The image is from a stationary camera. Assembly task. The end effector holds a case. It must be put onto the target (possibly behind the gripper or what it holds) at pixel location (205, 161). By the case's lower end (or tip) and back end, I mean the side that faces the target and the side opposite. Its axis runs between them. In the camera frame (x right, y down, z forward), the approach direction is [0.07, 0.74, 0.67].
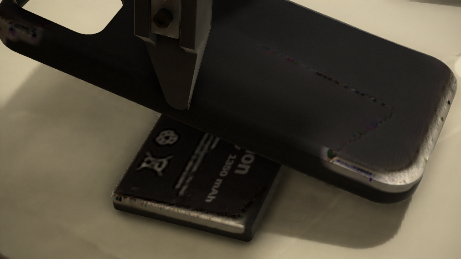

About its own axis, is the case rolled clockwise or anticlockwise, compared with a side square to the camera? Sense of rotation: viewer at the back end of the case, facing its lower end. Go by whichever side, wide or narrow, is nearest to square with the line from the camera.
clockwise

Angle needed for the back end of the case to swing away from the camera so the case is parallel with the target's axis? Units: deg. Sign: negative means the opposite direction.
4

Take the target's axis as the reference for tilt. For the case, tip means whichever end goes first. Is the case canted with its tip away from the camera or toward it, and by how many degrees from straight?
Tip away from the camera, 4°

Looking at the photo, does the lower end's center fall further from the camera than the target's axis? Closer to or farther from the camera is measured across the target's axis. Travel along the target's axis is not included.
yes

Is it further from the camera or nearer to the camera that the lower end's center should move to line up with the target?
nearer

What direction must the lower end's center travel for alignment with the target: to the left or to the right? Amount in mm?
left, 11.5 mm
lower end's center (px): (227, 66)
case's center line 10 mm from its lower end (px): (232, 46)
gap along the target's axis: 22.9 mm
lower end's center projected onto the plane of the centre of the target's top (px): (231, 113)
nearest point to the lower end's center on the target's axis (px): (199, 113)
